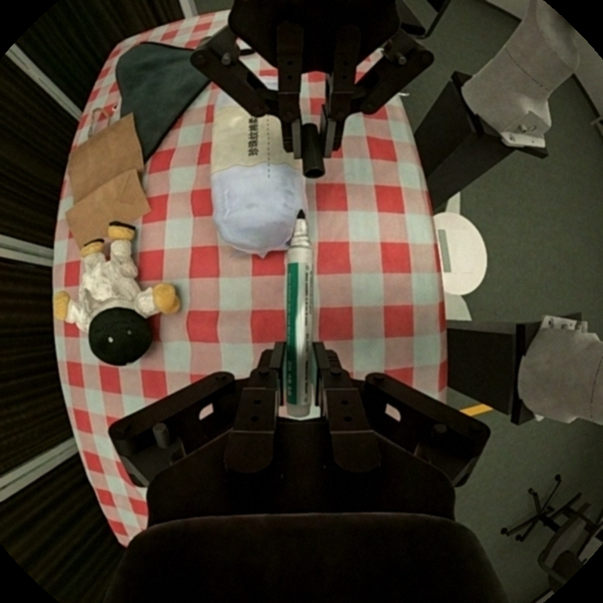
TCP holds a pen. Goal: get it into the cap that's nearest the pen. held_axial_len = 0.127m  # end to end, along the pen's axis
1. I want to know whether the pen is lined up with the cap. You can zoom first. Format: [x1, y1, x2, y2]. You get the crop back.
[210, 90, 380, 260]
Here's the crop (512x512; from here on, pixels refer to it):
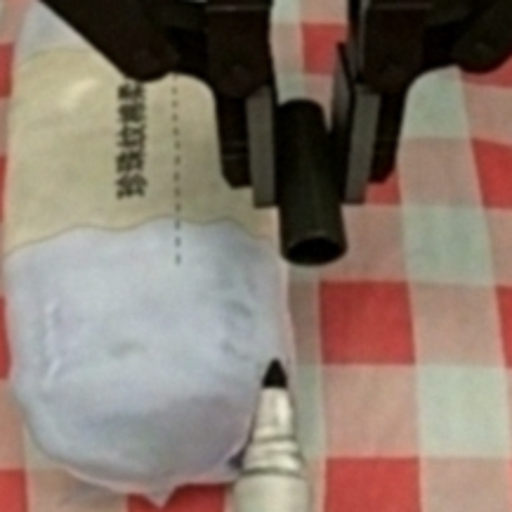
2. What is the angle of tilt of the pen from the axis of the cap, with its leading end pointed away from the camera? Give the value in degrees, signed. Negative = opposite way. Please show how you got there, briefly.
If it were straight, the pen would be seen about 68° from end-on
It's seen about 68° from end-on
Its tail end leans 68 - 68 = 0°
=> 0
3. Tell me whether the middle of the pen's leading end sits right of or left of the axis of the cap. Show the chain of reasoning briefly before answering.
Leading end at (275, 359), cap at (314, 251)
Gap along the axis ≈ 32.9 mm
Pushed straight in, it lands at (264, 226)
Its miss has a component of 47.4 px left
Scale that way ≈ 4.39 px/mm
Offset = 47.4 / 4.39 = 10.8 mm
=> Left
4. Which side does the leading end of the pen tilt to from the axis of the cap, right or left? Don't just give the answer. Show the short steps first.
Leading end at (275, 359)
30 mm back along its center line: (273, 499)
If it were straight, that would be at (286, 499)
The difference has a component of 13.3 px left
At about 5.0 px/mm, that's 13.3 / 5.0 = 2.7 mm
Its tail end leans asin(2.7 / 30) = 5° that way, so its leading end points right
=> Right
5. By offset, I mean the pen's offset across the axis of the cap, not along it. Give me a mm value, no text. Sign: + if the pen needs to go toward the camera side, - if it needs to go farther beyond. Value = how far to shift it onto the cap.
-14.0
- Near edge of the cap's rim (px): (313, 238)
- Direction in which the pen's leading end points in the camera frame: [0.01, -1.00, 0.03]
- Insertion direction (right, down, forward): [-0.08, -1.00, 0.03]
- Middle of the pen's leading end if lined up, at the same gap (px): (327, 378)
